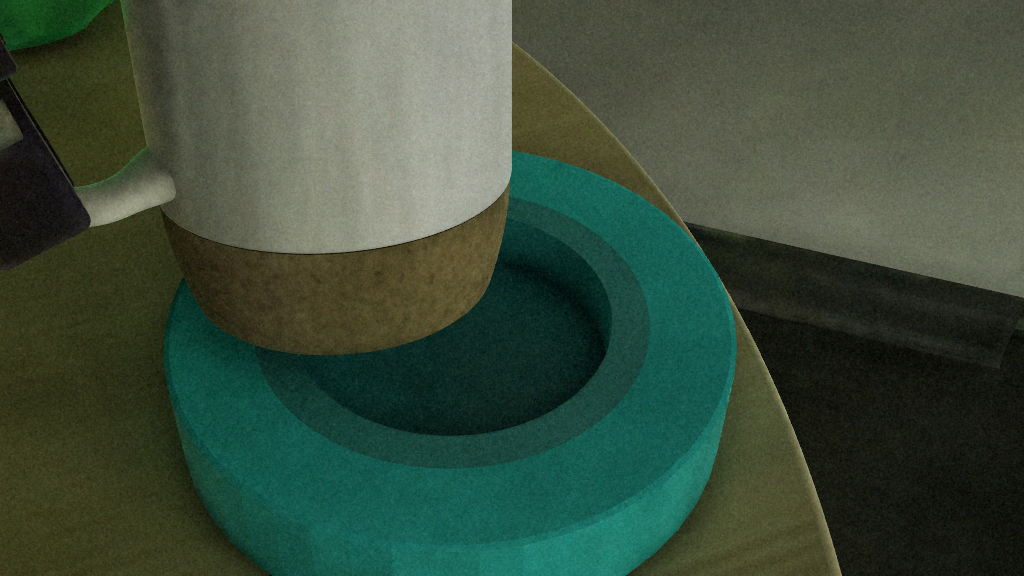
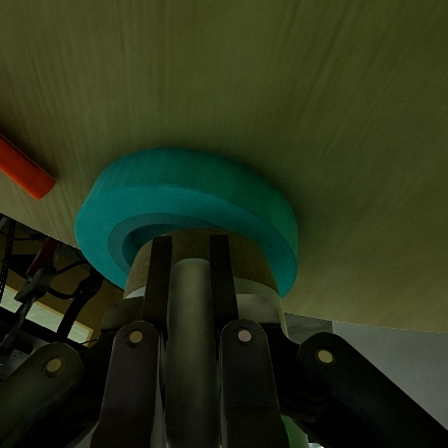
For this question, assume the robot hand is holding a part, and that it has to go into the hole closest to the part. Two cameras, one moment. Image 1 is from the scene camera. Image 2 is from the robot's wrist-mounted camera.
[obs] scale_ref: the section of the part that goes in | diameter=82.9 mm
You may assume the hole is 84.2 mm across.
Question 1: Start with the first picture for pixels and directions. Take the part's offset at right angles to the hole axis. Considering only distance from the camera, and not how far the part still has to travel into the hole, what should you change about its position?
Move it closer to the camera
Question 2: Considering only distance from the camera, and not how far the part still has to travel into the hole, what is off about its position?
It is too far from the camera
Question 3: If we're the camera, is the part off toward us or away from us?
away from us
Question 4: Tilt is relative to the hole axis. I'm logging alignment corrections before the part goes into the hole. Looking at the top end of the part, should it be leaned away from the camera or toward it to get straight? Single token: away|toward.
toward
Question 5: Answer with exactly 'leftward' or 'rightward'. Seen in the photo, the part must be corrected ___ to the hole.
rightward
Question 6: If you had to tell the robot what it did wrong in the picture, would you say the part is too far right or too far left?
I'd say it's too far left.
